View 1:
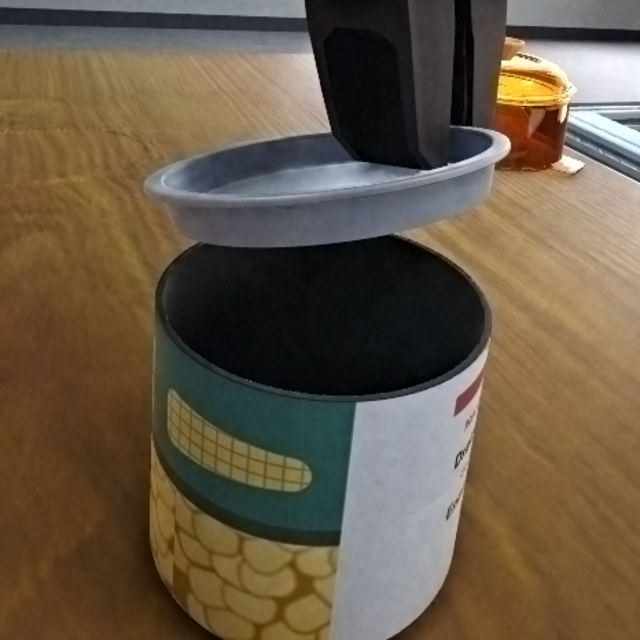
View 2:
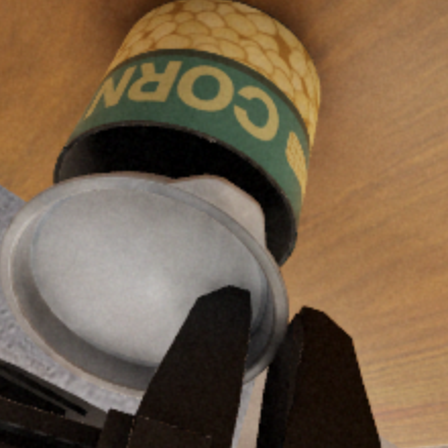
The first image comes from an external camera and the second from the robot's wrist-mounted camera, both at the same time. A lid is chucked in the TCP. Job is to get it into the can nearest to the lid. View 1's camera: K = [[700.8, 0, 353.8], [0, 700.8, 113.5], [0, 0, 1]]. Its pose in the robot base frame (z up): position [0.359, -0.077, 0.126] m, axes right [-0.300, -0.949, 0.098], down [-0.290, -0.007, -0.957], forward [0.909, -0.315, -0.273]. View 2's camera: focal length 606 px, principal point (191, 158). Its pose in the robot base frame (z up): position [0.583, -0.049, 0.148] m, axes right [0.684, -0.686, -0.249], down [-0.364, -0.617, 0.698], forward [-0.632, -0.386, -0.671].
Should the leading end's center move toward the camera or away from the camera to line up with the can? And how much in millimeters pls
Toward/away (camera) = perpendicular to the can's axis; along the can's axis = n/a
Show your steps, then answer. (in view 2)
View 2: leading end at (147, 277), can at (171, 215)
View 1: leading end at (333, 198), can at (326, 290)
Let g be the gap along the axis, d the offset away from view 2's camera, and s the offset to the right in view 2
s ≈ -0.3 mm
In view 2 it looks 15.6 mm out along the axis: 0.8 g + 0.6 d = 15.6
In view 1 it looks 16.9 mm out along the axis: 0.86 g - 0.33 d + 0.38 s = 16.9
Solving: g = 19.7 mm, d = -0.3 mm
=> away, 0.3 mm
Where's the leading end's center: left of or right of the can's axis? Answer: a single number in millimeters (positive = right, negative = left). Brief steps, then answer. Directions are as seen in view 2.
Leading end at (147, 277), can at (171, 215)
Gap along the axis ≈ 19.6 mm
Pushed straight in, it lands at (170, 214)
Its miss has a component of 1.3 px left
Scale that way ≈ 3.87 px/mm
Offset = 1.3 / 3.87 = 0.3 mm
=> -0.3
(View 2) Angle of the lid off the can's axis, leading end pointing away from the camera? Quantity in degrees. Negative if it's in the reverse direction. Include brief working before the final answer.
If it were straight, the lid would be seen about 60° from end-on
It's seen about 44° from end-on
Its tail end leans 60 - 44 = 16° toward the camera, so its leading end points away from the camera
=> 16
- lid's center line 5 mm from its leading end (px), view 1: (330, 172)
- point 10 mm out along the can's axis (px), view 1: (330, 244)
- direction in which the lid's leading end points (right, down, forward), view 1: [0.11, 0.99, 0.11]
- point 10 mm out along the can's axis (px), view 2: (160, 246)
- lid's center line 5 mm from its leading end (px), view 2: (142, 291)
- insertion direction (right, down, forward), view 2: [0.25, -0.70, 0.67]
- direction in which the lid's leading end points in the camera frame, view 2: [0.19, -0.50, 0.84]
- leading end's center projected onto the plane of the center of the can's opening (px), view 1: (324, 290)
